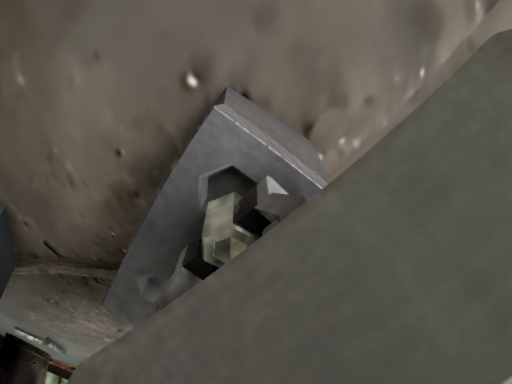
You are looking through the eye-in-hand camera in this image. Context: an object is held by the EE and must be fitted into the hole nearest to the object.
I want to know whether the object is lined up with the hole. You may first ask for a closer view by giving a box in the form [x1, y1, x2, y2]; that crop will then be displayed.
[130, 150, 290, 310]
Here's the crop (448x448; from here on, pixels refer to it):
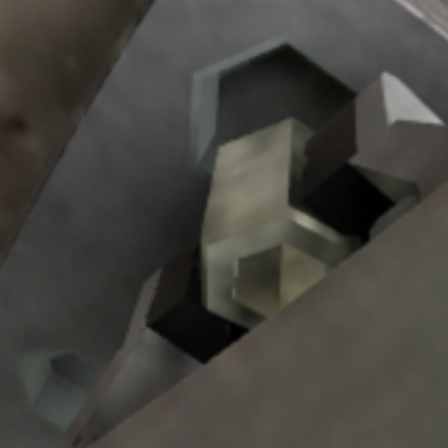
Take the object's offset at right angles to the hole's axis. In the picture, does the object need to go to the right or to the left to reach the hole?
It needs to go to the left.
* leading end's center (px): (286, 185)
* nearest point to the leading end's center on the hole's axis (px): (274, 140)
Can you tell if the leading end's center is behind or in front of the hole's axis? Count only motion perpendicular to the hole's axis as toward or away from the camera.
behind
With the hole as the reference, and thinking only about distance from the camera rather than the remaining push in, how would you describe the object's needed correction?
Closer to the camera
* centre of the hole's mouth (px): (277, 133)
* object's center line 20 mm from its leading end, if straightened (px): (266, 257)
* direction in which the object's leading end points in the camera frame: [-0.05, -0.49, 0.87]
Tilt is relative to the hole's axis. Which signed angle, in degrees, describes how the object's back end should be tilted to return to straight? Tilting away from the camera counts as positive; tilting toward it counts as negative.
-6°
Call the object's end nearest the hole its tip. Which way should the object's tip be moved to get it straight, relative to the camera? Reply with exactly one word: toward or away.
away
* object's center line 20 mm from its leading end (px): (282, 274)
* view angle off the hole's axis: 25°
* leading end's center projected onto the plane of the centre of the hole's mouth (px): (288, 177)
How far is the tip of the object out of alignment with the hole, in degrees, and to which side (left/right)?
8 degrees, left
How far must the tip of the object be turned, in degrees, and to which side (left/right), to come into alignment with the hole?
8 degrees, right
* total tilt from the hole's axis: 9°
